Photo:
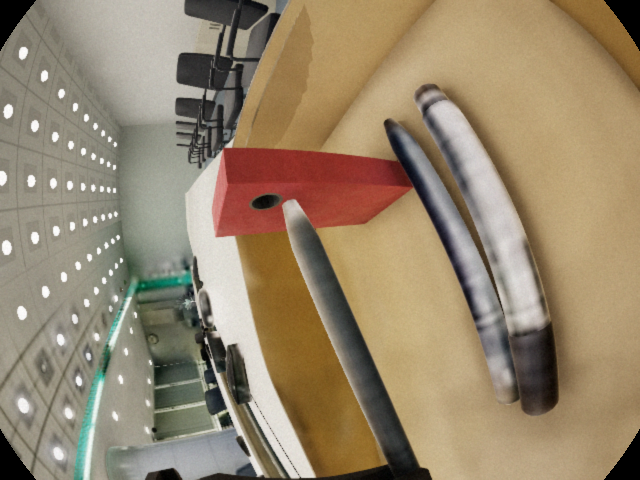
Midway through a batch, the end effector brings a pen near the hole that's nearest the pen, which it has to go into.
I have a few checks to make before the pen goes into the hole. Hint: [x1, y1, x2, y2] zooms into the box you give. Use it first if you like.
[210, 140, 360, 290]
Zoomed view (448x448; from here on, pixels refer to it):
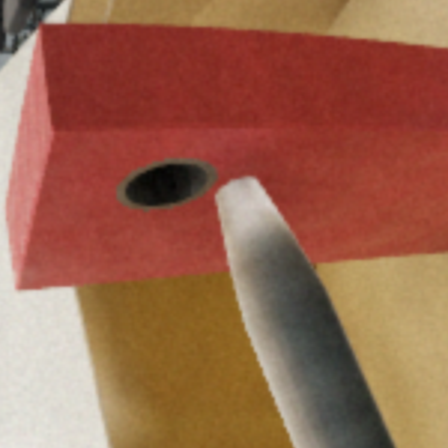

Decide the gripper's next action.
Swing the pen's tail end 7 degrees to the left, pivoting on its leading end. Move the pen 8.7 mm to the left and 0.7 mm further from the camera. Then slide it straight in.

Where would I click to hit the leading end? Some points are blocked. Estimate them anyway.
[236, 189]

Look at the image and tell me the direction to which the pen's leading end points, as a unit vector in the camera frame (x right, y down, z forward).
[-0.39, -0.88, 0.26]

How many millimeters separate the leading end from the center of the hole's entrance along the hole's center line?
3.3 mm

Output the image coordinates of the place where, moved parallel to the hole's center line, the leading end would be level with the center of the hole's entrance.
[231, 167]

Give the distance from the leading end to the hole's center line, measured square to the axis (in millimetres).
8.7
